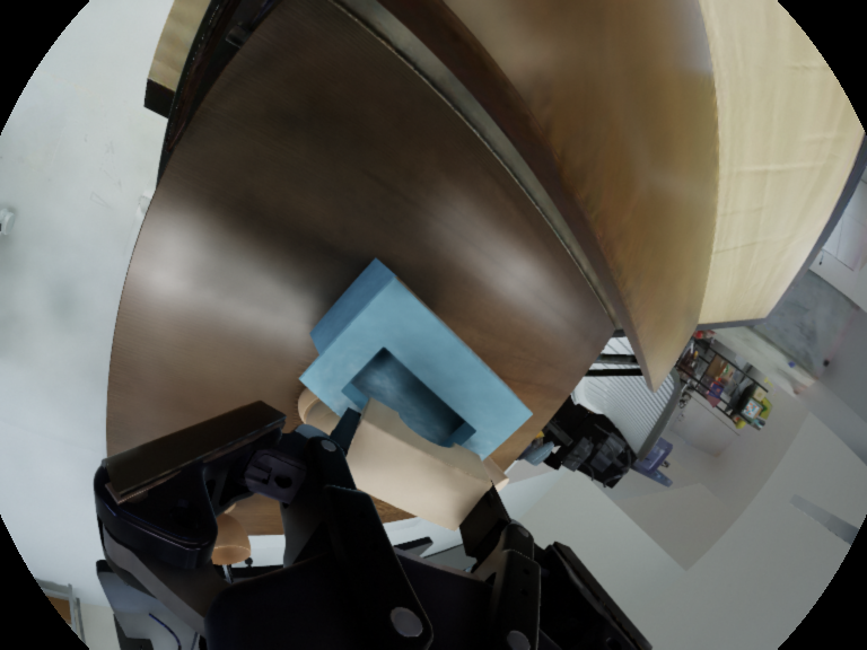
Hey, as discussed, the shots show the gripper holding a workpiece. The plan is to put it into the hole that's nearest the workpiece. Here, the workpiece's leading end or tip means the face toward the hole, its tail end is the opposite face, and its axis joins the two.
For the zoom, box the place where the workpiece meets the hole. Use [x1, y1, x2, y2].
[240, 260, 560, 580]
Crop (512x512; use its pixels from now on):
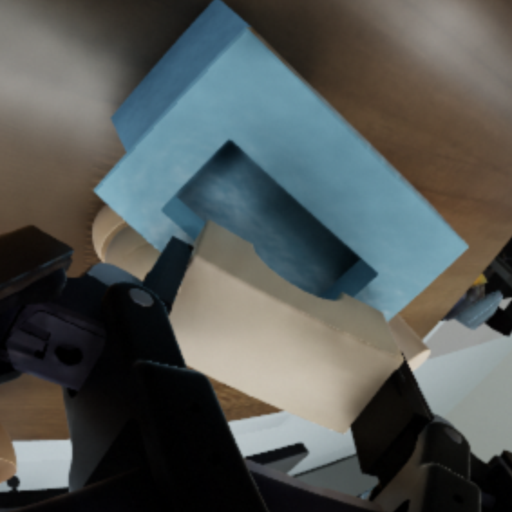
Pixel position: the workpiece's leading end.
(273, 306)
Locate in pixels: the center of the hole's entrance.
(272, 244)
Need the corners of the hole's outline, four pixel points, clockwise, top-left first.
(229, 138), (379, 273), (310, 334), (160, 209)
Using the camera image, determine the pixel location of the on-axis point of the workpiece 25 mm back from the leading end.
(274, 348)
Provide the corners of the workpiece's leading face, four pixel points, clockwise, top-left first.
(208, 218), (383, 311), (332, 379), (162, 294)
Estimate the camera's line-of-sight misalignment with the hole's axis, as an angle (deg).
23.8°
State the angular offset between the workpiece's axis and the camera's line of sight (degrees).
26.5°
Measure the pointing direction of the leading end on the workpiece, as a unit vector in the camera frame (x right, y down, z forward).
[-0.07, -0.07, 0.99]
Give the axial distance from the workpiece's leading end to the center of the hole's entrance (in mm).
3 mm
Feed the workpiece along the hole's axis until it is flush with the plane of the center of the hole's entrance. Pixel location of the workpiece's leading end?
(273, 300)
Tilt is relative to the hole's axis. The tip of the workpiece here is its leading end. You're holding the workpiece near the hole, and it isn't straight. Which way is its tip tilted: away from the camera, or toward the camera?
away
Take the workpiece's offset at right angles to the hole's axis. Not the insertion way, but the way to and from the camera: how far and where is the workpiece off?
19 mm too far from the camera
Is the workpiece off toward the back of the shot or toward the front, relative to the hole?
Toward the back
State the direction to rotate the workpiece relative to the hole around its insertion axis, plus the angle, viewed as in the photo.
clockwise, 13.1°
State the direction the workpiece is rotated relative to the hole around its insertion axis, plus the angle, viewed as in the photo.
counterclockwise, 13.1°
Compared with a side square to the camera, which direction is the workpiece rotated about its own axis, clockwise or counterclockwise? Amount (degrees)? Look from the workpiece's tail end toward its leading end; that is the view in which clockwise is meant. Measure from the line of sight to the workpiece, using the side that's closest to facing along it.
clockwise, 31.5°
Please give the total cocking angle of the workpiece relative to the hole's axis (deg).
4.0°
